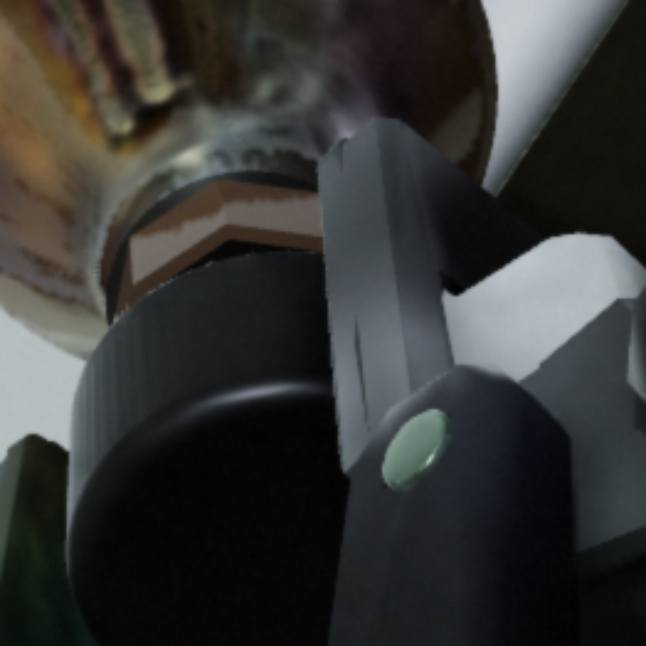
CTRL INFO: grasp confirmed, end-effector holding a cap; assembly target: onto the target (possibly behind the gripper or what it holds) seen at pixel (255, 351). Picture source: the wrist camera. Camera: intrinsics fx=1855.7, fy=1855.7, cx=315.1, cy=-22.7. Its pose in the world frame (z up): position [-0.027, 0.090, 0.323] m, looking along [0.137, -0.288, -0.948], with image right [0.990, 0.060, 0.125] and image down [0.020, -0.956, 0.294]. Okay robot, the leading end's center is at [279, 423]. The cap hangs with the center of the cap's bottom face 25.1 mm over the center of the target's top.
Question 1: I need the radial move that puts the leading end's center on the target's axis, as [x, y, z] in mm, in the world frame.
[1.0, -7.6, 0.0]

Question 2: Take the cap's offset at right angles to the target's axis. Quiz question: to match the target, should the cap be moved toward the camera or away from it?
Away from it

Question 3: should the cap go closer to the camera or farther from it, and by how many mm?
farther from the camera, 8 mm

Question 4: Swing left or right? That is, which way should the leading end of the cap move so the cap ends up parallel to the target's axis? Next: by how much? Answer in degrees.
4° left

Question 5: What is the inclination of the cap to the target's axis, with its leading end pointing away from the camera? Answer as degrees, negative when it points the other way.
-7

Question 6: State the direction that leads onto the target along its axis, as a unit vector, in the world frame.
[0.00, 0.00, -1.00]

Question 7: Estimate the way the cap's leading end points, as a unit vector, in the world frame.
[0.05, 0.14, -0.99]

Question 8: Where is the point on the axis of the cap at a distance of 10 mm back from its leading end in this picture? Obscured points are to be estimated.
[286, 515]

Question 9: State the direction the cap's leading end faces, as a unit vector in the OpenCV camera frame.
[-0.07, -0.42, 0.90]

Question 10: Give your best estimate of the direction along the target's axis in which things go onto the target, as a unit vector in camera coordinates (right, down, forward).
[-0.13, -0.29, 0.95]

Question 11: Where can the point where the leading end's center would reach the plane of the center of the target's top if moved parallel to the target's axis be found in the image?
[248, 274]
